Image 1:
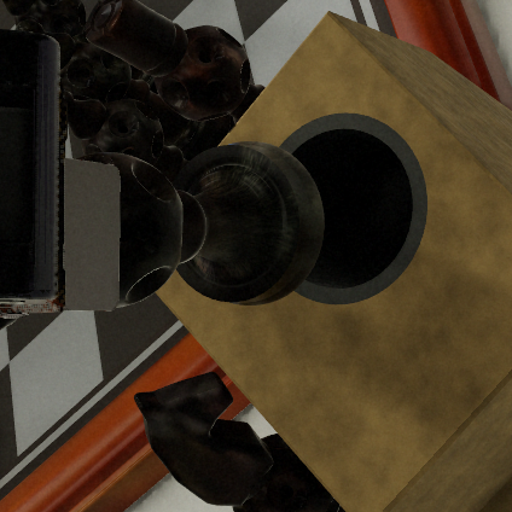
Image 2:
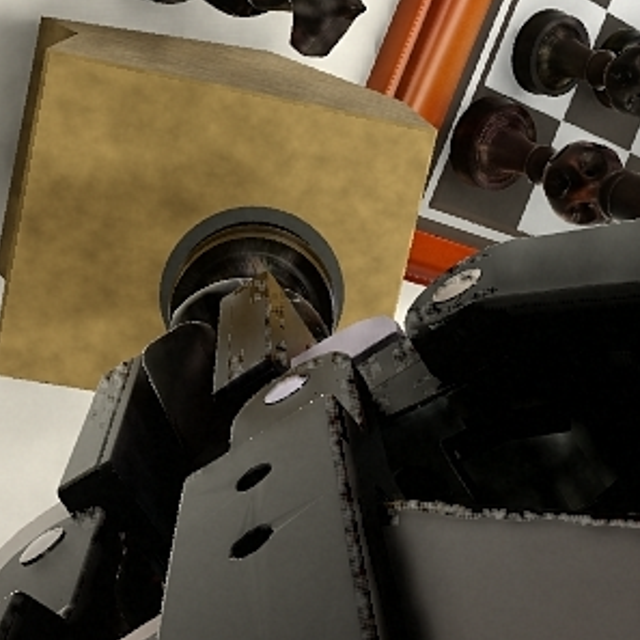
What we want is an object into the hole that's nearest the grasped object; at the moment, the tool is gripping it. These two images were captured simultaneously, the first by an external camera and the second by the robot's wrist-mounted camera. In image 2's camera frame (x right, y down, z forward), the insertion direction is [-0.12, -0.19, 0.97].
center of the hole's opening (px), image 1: [339, 208]
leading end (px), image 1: [254, 223]
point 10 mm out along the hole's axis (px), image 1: [316, 203]
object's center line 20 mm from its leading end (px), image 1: [198, 223]
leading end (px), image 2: [253, 306]
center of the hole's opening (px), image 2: [252, 295]
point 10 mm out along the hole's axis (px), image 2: [253, 310]
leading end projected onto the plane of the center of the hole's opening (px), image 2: [251, 266]
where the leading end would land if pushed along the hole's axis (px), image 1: [325, 236]
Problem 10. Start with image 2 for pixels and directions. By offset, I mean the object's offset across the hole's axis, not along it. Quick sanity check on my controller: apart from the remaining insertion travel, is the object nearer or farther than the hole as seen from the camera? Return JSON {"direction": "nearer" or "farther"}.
{"direction": "nearer"}
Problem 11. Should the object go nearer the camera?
No
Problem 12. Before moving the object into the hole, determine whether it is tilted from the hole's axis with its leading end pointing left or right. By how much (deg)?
2.9° right
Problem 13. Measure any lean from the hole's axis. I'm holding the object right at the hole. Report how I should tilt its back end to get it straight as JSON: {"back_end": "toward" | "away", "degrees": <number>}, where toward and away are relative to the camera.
{"back_end": "away", "degrees": 4.4}
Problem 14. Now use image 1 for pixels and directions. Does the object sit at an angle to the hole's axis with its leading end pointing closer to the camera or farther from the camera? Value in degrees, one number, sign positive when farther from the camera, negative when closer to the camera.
1.4
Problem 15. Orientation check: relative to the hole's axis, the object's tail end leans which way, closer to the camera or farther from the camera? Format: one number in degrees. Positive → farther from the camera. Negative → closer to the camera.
-1.4
